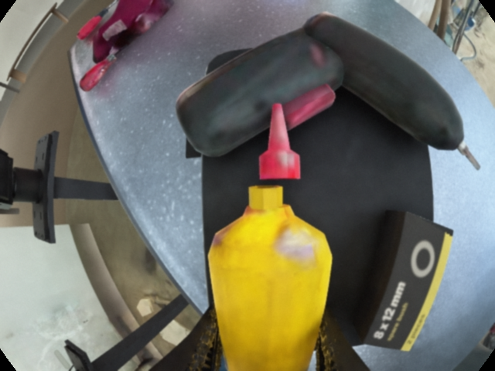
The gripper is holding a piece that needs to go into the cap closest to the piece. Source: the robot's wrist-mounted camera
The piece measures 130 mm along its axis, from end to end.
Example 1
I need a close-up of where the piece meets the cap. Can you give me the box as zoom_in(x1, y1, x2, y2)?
zoom_in(170, 140, 310, 280)
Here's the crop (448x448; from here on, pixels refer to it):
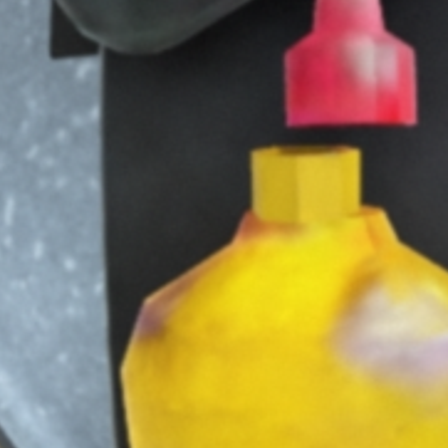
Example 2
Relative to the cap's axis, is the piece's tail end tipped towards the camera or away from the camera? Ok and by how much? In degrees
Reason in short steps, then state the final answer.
If it were straight, the piece would be seen about 91° from end-on
It's seen about 95° from end-on
Its tail end leans 95 - 91 = 4° away from the camera, so its leading end points towards the camera
So: away, 4°
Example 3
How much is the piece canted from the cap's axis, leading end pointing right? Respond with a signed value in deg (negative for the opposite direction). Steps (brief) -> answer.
Leading end at (304, 150)
30 mm back along its center line: (307, 348)
If it were straight, that would be at (302, 353)
The difference has a component of 4.2 px right
At about 6.71 px/mm, that's 4.2 / 6.71 = 0.6 mm
Its tail end leans asin(0.6 / 30) = 1° that way, so its leading end points left
So: -1
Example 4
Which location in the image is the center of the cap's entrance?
(351, 123)
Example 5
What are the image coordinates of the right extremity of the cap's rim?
(405, 123)
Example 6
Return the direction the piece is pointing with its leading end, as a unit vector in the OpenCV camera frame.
[-0.03, -1.00, -0.08]
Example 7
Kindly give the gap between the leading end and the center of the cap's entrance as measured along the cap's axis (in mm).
4.0 mm
